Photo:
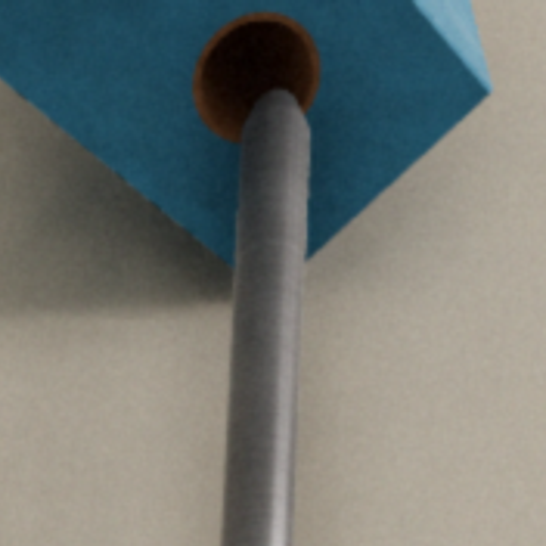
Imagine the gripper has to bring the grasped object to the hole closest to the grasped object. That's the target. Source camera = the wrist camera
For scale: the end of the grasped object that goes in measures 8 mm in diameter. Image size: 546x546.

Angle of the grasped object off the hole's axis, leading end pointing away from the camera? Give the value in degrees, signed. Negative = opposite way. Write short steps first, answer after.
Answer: Leading end at [276, 106]
50 mm back along its center line: [259, 492]
If it were straight, that would be at [335, 444]
The difference has a component of 35.9 px further from the camera
At about 6.59 px/mm, that's 35.9 / 6.59 = 5.4 mm
Its rear end leans asin(5.4 / 50) = 6° that way, so its leading end points nearer to the camera
Answer: -6

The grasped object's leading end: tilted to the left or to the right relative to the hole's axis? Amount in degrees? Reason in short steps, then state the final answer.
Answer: Leading end at [276, 106]
50 mm back along its center line: [259, 492]
If it were straight, that would be at [335, 444]
The difference has a component of 84.8 px to the left
At about 9.5 px/mm, that's 84.8 / 9.5 = 8.9 mm
Its rear end leans asin(8.9 / 50) = 10° that way, so its leading end points to the right
Answer: right, 10°

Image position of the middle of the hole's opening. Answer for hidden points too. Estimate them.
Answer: [256, 81]

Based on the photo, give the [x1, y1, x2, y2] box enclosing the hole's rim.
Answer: [199, 20, 313, 137]

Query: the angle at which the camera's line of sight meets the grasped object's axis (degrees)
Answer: 44°

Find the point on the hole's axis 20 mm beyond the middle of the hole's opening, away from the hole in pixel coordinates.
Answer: [277, 204]

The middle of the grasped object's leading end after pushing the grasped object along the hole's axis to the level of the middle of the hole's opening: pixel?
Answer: [272, 80]
